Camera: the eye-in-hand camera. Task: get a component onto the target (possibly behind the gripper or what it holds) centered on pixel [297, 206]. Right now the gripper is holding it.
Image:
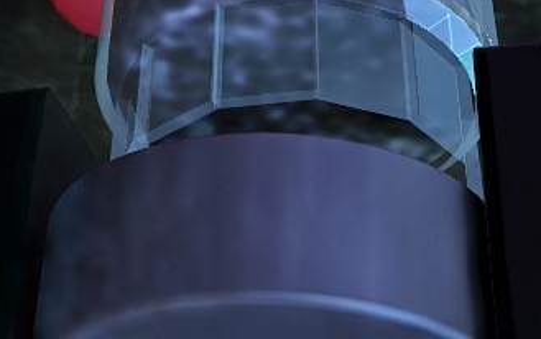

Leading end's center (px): [273, 247]
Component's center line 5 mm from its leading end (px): [272, 296]
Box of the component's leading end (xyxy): [48, 131, 501, 337]
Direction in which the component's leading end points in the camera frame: [0.04, -0.78, 0.62]
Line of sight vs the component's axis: 64°
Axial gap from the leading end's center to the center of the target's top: 4.8 mm
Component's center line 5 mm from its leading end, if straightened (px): [273, 294]
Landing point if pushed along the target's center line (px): [273, 203]
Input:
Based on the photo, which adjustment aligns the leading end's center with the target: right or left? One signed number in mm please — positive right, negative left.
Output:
2.3
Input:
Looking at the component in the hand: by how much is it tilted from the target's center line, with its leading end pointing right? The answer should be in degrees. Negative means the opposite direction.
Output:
1
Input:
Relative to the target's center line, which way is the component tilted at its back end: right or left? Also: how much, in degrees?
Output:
Left, 1°
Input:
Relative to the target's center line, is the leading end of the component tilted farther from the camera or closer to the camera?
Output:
Closer
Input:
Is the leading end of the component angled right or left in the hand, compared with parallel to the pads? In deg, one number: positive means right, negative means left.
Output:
0
